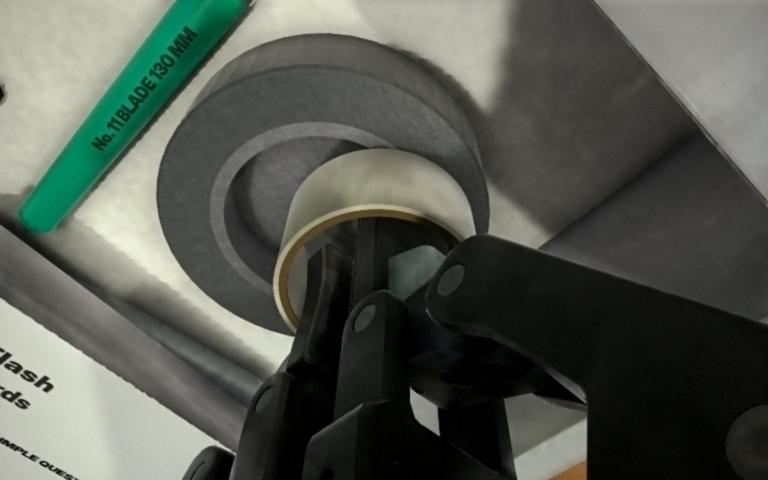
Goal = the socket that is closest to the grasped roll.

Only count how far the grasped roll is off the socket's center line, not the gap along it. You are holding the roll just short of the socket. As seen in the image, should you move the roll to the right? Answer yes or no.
No
